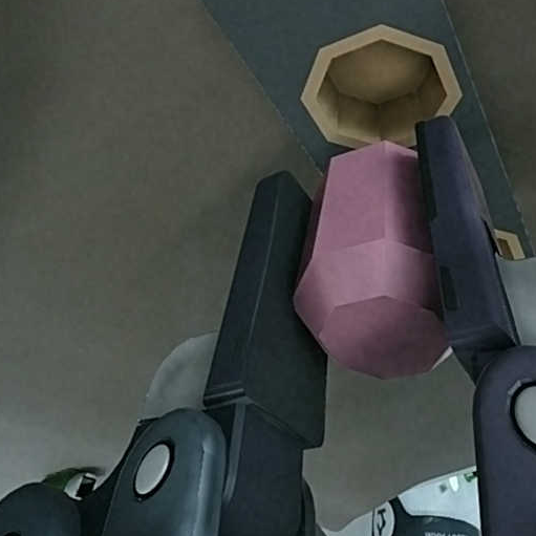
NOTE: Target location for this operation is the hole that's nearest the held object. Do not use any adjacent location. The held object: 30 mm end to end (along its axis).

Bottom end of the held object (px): [384, 200]
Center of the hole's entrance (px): [381, 97]
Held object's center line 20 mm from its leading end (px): [384, 281]
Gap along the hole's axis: 2.3 cm
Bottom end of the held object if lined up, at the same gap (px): [386, 164]
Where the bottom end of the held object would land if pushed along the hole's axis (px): [379, 129]
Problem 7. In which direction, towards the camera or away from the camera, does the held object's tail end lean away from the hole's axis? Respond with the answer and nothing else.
Towards
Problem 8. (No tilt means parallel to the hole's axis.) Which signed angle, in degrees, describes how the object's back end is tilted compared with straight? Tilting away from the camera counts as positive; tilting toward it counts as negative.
-9°
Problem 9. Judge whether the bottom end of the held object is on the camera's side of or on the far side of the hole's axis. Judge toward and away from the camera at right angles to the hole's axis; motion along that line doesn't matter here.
Far side
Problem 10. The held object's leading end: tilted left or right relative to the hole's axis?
Right
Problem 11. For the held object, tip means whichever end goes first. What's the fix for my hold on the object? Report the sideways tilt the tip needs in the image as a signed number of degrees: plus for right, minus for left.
-3°
